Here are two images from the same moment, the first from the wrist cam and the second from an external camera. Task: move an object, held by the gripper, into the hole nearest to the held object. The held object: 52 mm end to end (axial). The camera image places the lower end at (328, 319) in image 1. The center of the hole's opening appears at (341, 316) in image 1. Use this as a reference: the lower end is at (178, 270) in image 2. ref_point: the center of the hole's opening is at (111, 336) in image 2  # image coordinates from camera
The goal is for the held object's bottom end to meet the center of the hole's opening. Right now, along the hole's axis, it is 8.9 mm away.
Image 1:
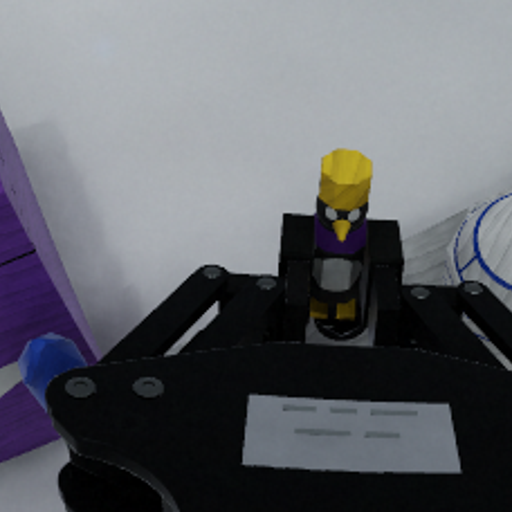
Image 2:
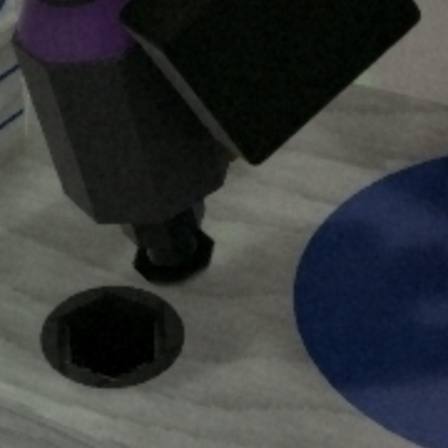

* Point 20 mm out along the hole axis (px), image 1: (338, 276)
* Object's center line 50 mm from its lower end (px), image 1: (346, 170)
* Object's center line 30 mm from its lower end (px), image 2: (107, 29)
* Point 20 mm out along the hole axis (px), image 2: (107, 194)
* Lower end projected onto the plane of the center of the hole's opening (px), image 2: (176, 330)
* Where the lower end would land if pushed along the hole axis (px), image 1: (329, 336)

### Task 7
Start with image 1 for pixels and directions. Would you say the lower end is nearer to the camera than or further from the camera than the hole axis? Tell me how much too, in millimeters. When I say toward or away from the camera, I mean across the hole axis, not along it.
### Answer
Nearer, 5.3 mm

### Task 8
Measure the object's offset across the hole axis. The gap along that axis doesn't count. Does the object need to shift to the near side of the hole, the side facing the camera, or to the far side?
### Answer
far

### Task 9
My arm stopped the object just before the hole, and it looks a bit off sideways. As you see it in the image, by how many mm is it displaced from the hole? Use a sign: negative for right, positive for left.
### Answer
+3.4 mm

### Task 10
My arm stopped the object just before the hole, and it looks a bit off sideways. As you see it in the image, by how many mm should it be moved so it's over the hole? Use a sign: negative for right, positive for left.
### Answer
-3.4 mm

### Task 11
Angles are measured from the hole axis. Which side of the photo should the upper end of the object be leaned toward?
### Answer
The left.

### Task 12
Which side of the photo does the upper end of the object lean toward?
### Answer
The right.

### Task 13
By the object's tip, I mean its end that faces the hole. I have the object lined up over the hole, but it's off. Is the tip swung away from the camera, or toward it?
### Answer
Toward the camera.

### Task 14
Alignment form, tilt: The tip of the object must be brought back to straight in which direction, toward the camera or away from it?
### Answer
The tip must be brought back 9° away from the camera.
